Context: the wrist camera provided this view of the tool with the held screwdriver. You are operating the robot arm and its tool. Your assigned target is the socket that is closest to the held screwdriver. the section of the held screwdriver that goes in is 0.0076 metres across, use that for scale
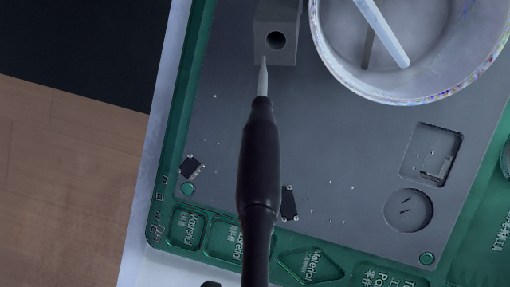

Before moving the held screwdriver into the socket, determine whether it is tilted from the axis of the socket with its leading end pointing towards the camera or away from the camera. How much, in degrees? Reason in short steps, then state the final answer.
Leading end at (264, 55)
50 mm back along its center line: (261, 130)
If it were straight, that would be at (247, 126)
The difference has a component of 1.1 px away from the camera
At about 2.55 px/mm, that's 1.1 / 2.55 = 0.4 mm
Its rear end leans asin(0.4 / 50) = 0° that way
So: 0 degrees

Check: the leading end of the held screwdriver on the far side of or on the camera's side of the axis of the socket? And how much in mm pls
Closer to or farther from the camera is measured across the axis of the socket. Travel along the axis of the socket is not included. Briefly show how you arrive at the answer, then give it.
Leading end at (264, 55), socket at (276, 40)
Gap along the axis ≈ 11.0 mm
Pushed straight in, it lands at (266, 44)
Its miss has a component of 5.3 px away from the camera
Scale that way ≈ 2.21 px/mm
Offset = 5.3 / 2.21 = 2.4 mm
So: 2.4 mm to the far side

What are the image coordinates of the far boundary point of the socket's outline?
(274, 49)

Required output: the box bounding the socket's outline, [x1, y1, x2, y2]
[265, 31, 286, 50]

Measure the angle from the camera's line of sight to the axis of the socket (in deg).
25

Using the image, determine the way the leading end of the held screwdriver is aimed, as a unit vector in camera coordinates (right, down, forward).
[0.03, -0.62, 0.78]

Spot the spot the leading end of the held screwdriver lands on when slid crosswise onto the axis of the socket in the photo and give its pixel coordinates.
(273, 52)

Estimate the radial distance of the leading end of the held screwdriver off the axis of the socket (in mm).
4.2
